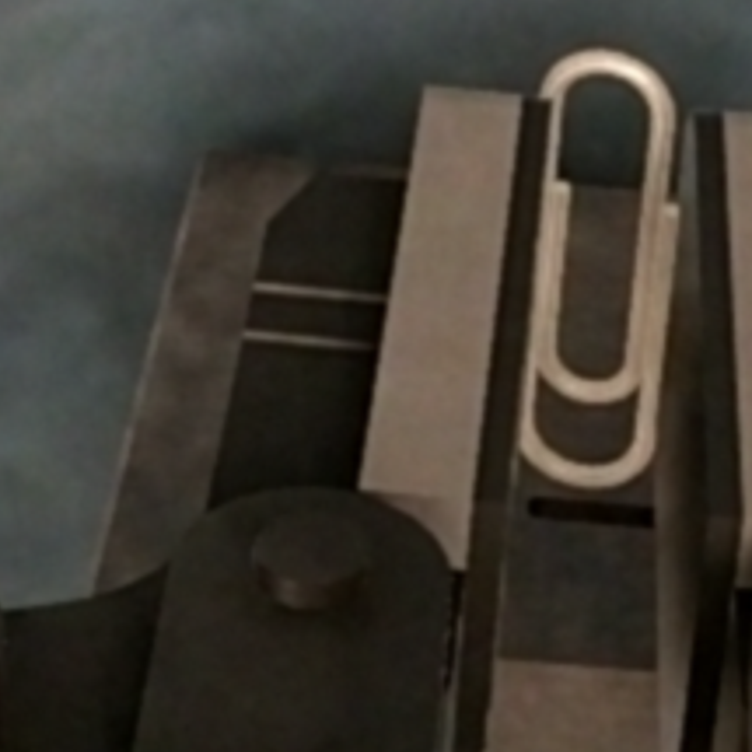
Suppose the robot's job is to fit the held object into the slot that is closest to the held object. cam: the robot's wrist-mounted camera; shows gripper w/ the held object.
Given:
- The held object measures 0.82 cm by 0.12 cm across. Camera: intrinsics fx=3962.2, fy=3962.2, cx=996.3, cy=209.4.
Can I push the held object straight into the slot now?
No. Turn the held object 10° counterclockwise, as seen from its back end. Shift the held object 1.7 mm right and 4.4 mm to the far side. Then guide it straight in.
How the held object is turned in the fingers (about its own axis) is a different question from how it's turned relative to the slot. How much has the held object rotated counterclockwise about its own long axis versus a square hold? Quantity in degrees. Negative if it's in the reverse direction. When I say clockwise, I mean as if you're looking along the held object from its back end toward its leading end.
-12
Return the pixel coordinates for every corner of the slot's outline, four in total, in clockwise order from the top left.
x=528, y=495, x=684, y=509, x=683, y=531, x=525, y=517
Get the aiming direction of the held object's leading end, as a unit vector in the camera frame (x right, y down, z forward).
[-0.14, 0.82, 0.55]
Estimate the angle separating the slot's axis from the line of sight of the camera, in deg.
52°
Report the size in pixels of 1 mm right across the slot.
17.3
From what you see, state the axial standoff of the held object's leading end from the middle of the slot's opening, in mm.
5.4 mm
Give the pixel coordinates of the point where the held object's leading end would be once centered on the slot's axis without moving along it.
x=612, y=439
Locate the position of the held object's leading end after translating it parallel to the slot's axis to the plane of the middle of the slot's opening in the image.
x=570, y=557
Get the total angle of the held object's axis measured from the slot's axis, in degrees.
1°
